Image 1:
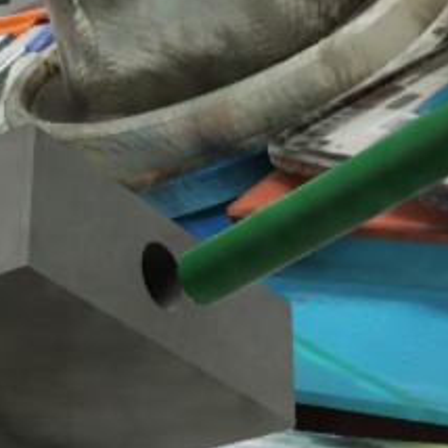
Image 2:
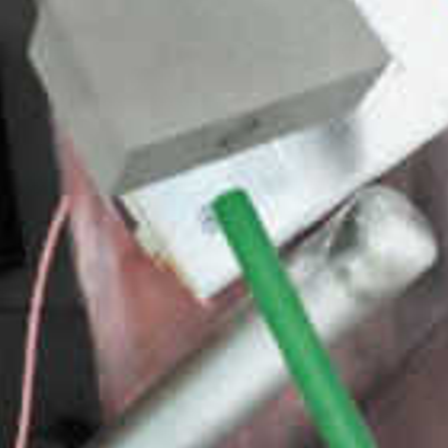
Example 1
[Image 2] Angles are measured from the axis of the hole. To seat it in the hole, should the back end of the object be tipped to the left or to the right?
right
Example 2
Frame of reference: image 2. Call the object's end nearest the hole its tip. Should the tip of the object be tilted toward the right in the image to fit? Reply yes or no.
no
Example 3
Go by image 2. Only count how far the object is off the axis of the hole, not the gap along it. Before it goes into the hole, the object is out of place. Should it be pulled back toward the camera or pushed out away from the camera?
Pulled back
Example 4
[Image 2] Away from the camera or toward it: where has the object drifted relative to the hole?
Away from it
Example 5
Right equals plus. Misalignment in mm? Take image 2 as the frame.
-6.9 mm
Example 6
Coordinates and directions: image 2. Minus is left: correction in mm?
6.9 mm
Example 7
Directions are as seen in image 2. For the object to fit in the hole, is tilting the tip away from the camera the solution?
No
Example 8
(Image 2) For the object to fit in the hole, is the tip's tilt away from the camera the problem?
Yes
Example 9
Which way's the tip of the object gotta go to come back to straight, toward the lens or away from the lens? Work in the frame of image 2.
Toward
